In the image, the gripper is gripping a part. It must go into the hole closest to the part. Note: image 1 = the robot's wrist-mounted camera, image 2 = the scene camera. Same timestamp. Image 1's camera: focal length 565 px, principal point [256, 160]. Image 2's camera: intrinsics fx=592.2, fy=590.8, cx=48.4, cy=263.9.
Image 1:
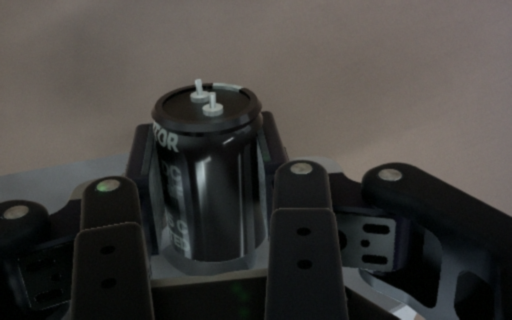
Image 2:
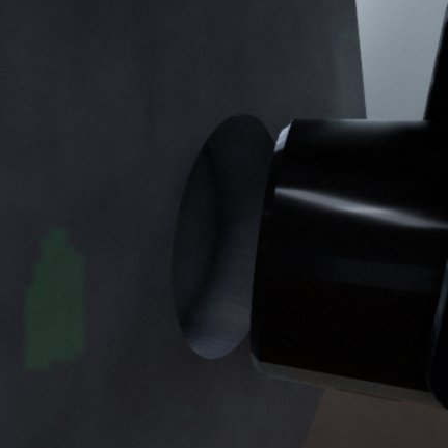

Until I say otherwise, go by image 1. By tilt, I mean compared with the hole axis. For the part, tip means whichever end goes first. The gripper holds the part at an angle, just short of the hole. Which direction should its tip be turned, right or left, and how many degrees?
Left, 15.0 degrees
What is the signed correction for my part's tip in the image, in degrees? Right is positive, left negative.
-15.0°
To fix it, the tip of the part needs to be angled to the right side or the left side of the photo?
It needs to be angled to the left side.
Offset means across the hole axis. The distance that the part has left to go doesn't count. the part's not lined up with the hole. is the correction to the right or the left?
to the left
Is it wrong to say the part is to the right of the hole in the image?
No
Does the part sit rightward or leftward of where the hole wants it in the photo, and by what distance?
Rightward, 1.8 mm
